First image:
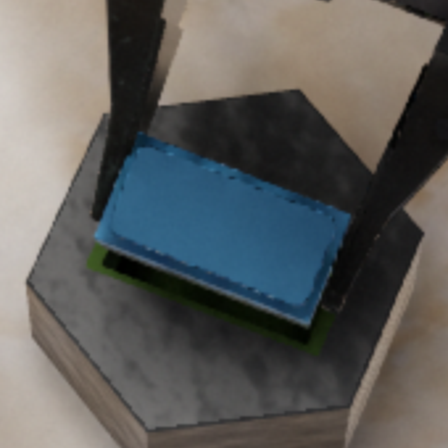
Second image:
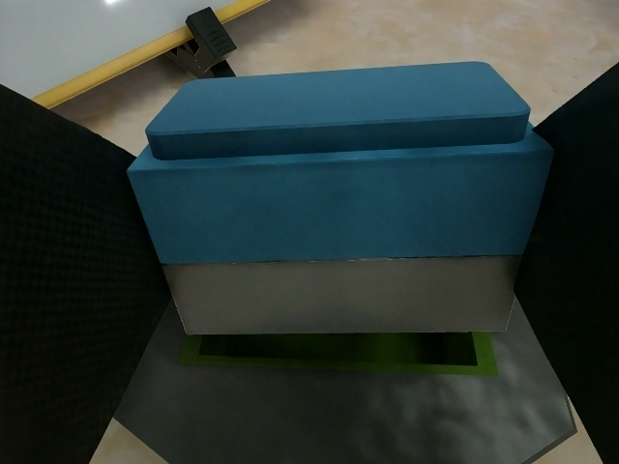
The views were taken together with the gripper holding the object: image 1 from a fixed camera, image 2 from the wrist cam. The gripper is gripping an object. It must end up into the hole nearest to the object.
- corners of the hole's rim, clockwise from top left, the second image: (221, 240), (456, 247), (478, 366), (198, 354)
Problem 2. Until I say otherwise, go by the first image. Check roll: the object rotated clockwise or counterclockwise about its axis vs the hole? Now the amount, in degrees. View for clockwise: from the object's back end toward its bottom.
0 degrees
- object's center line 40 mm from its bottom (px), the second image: (332, 110)
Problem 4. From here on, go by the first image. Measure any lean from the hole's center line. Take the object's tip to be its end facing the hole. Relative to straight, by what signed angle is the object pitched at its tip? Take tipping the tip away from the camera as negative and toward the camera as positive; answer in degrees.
-18°
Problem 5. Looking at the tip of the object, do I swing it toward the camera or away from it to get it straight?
Toward
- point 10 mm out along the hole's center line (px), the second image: (338, 277)
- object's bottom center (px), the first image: (225, 236)
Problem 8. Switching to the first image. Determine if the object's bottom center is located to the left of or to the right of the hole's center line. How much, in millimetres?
0 mm
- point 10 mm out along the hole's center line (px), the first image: (225, 243)
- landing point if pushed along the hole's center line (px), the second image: (338, 302)
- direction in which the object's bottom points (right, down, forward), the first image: [0.11, 0.04, 0.99]
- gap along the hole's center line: 12 mm
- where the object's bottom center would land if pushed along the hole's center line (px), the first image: (225, 252)
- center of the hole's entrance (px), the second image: (337, 297)
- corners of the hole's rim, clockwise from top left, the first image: (144, 170), (348, 248), (307, 345), (100, 265)
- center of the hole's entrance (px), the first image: (224, 256)
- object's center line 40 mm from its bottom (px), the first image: (222, 225)
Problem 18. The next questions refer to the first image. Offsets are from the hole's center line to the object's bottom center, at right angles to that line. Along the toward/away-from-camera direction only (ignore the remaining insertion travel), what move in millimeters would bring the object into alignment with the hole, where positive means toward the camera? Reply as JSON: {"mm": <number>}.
{"mm": 2}
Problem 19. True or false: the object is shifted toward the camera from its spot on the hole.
False
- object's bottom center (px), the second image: (340, 279)
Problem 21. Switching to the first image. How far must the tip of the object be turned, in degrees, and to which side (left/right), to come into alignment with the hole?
2 degrees, left
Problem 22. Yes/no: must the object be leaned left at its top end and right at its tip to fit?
no
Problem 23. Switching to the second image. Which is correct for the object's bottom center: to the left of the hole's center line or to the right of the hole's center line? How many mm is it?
right, 1 mm
